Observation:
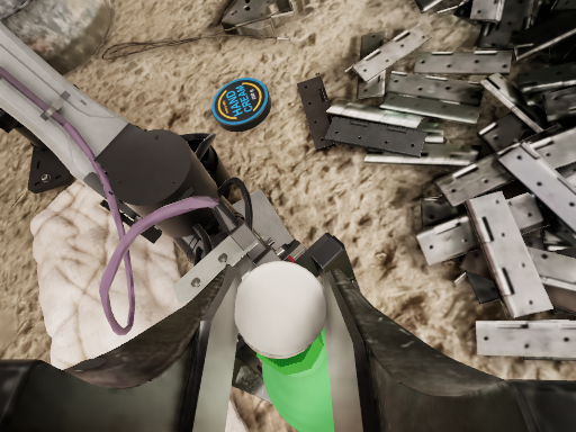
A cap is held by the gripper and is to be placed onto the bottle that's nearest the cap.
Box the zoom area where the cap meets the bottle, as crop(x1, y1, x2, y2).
crop(180, 200, 370, 390)
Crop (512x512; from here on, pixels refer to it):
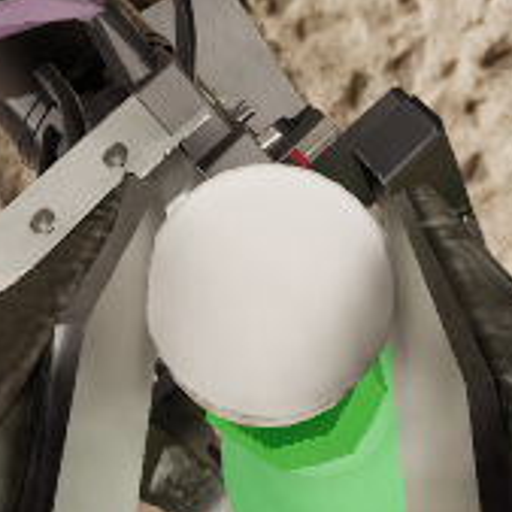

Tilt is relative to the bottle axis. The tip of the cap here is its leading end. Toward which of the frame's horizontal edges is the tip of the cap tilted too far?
Toward the top edge

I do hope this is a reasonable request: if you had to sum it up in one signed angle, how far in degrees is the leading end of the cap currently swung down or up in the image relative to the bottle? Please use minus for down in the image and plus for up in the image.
+4°

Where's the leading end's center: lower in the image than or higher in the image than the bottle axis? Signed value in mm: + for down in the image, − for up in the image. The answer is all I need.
-6.0

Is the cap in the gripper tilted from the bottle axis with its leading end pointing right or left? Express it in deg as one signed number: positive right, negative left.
-16

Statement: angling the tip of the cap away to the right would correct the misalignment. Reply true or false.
true
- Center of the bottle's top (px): (283, 364)
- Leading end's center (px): (267, 305)
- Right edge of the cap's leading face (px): (382, 304)
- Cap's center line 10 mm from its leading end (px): (269, 292)
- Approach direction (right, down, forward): [0.23, 0.43, 0.87]
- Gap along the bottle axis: 8.1 mm
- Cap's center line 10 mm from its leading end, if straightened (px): (247, 286)
